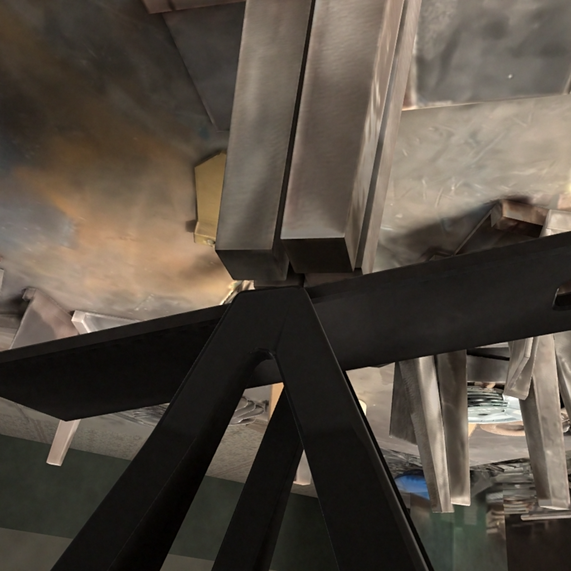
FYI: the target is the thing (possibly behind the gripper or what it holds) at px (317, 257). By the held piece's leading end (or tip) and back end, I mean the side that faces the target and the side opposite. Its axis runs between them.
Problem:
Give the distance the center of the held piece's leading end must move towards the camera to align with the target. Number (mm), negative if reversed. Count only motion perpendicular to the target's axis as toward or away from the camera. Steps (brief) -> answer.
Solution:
Leading end at [289, 333], target at [317, 257]
Gap along the axis ≈ 20.1 mm
Pushed straight on, it lands at [299, 263]
Its miss has a component of 8.6 px further from the camera
Scale that way ≈ 2.04 px/mm
Offset = 8.6 / 2.04 = 4.2 mm
Answer: 4.2

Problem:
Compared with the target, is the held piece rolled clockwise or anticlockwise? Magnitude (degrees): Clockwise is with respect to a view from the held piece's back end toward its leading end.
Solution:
1 deg anticlockwise

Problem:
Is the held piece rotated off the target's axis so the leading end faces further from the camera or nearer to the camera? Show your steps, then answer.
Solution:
If it were straight, the held piece would be seen about 67° from end-on
It's seen about 65° from end-on
Its back end leans 67 - 65 = 2° nearer to the camera, so its leading end points further from the camera
Answer: further

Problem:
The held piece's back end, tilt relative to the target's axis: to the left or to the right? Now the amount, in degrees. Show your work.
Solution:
Leading end at [289, 333]
10 mm back along its center line: [293, 371]
If it were straight, that would be at [283, 372]
The difference has a component of 9.7 px to the right
At about 4.29 px/mm, that's 9.7 / 4.29 = 2.3 mm
Its back end leans asin(2.3 / 10) = 13° that way, so its leading end points to the left
Answer: 13 deg right
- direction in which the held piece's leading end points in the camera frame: [-0.09, -0.85, 0.51]
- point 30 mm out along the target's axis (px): [303, 368]
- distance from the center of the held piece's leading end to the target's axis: 6.1 mm
